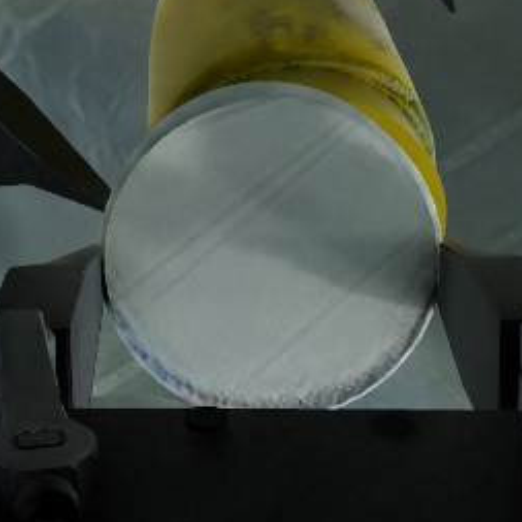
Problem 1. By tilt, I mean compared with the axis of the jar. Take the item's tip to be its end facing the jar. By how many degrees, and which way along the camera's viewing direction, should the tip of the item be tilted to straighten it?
13.2° toward the camera
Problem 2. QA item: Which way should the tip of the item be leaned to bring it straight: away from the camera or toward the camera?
The tip should be leaned 13.2° toward the camera.
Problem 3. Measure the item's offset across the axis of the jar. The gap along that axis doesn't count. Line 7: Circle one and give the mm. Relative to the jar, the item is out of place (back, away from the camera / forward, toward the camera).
Forward, toward the camera, 4 mm
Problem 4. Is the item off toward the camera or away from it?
toward
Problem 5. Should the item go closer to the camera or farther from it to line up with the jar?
Farther
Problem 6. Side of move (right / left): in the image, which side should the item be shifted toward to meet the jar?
Right
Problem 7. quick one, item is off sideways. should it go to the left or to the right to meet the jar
to the right
